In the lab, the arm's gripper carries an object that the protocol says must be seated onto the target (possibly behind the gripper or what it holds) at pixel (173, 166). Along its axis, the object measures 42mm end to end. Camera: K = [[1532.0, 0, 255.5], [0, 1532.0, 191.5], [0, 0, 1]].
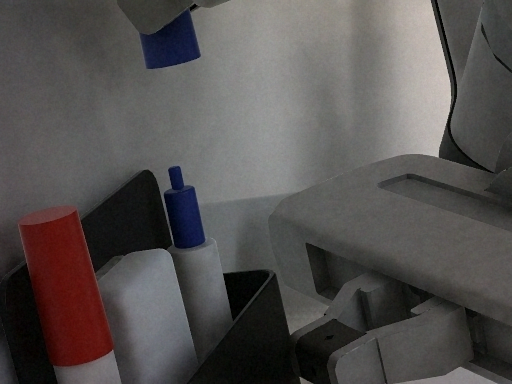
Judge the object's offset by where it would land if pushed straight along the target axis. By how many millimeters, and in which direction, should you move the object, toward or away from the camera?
3.2 mm away from the camera
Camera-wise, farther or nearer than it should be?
Nearer
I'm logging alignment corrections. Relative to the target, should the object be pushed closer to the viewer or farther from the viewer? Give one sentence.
It should be pushed farther from the viewer.
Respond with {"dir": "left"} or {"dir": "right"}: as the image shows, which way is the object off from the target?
{"dir": "right"}
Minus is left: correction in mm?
-8.0 mm
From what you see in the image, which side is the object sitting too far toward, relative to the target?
The right
